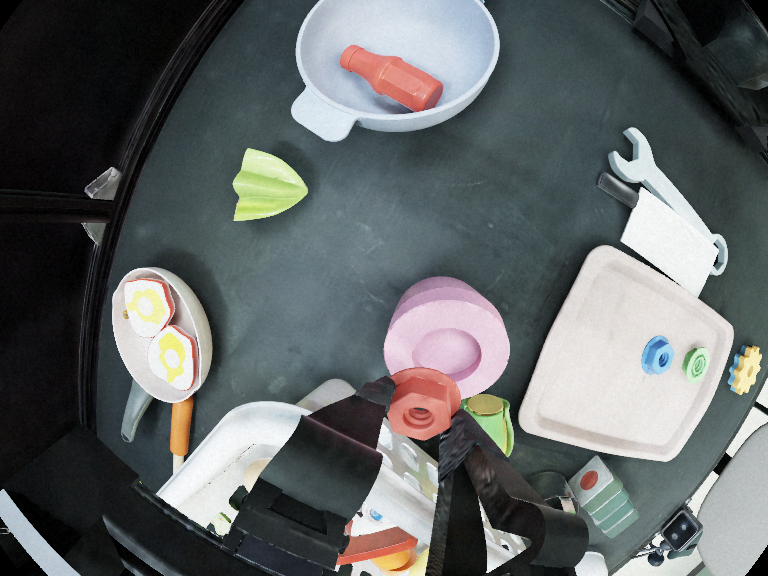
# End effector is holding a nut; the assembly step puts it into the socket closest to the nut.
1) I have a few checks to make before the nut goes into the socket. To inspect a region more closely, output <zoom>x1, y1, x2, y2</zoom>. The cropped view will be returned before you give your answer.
<zoom>290, 280, 470, 460</zoom>
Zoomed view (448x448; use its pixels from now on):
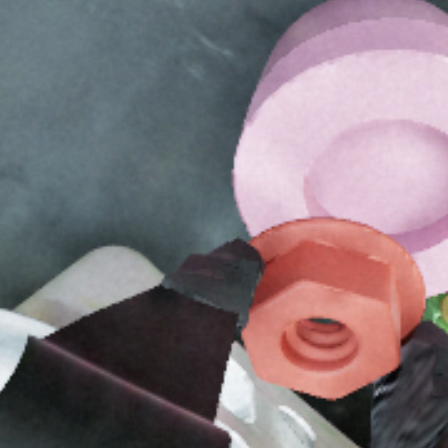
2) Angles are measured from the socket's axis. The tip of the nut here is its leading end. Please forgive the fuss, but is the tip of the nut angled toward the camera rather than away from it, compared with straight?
No
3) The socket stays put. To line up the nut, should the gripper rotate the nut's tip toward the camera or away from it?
Rotate the tip 4° toward the camera.
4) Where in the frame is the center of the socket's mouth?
[390, 192]
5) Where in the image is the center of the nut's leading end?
[325, 294]
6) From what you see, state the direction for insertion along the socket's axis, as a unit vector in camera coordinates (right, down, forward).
[0.16, -0.43, 0.89]
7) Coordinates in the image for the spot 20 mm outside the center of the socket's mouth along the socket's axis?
[390, 258]
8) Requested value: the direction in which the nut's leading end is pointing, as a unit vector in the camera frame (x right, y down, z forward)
[0.16, -0.37, 0.92]
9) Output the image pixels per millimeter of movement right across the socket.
4.9
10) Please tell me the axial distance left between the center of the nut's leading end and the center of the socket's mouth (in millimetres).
30.5
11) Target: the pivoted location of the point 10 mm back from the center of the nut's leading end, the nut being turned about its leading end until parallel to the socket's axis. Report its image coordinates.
[320, 337]
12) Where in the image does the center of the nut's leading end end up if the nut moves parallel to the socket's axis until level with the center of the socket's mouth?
[334, 188]
